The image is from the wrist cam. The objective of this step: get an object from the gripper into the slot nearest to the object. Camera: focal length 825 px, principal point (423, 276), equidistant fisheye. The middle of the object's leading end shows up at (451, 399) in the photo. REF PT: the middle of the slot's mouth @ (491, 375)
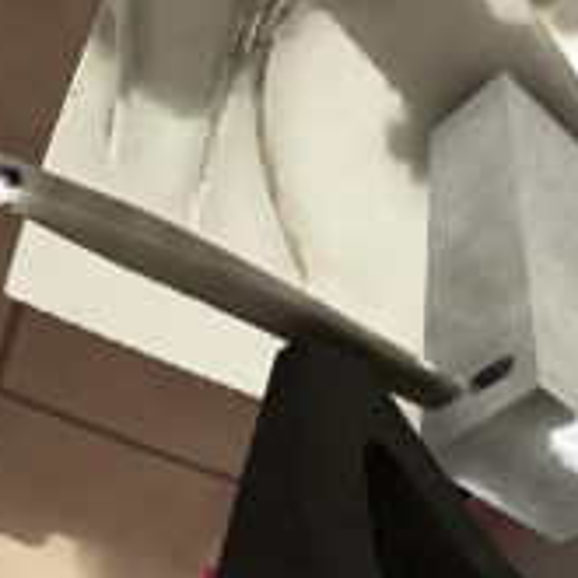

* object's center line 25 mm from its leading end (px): (316, 335)
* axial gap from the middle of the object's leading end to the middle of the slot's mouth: 2.2 mm
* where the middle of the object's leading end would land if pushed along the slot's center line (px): (461, 405)
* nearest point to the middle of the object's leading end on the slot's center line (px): (481, 367)
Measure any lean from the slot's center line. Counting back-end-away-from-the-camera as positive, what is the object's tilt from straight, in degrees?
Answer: -5 degrees
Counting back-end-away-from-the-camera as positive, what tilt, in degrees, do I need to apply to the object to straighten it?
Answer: 5 degrees
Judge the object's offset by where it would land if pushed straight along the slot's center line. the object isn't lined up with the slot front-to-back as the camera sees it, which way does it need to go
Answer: forward, toward the camera
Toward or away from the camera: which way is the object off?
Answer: Away from the camera
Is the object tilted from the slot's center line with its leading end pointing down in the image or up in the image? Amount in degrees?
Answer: up, 8 degrees
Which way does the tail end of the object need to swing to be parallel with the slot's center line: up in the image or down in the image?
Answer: up
